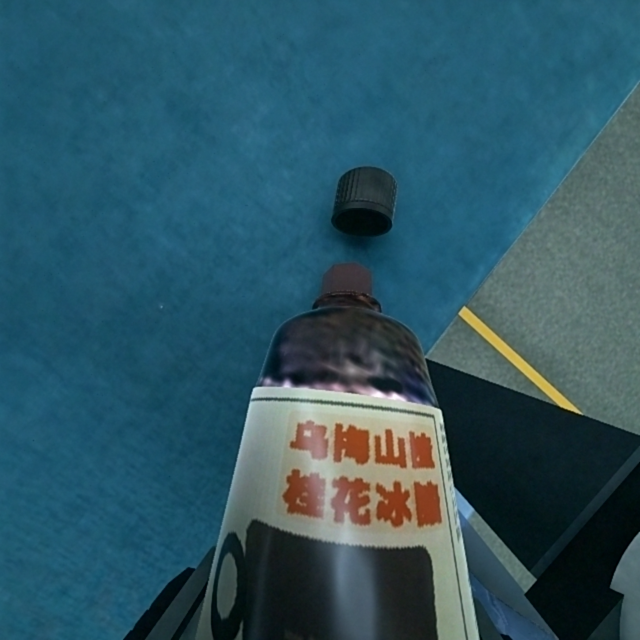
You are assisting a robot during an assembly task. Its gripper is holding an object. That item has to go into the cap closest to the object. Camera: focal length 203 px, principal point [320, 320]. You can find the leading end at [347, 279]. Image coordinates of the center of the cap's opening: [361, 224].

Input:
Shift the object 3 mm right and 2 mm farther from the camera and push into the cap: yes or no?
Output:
No. Tilt the object's rear end 5 deg left and 27 deg farther from the camera, pivoting on its leading end. Then make that move, and guide it straight in.

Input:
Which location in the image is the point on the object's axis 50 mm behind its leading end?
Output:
[343, 381]

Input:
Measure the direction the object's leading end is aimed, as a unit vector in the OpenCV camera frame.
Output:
[0.09, -0.88, 0.46]

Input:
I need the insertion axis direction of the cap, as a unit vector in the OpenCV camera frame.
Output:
[0.15, -0.99, 0.00]

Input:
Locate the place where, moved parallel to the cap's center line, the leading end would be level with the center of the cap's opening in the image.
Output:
[356, 222]
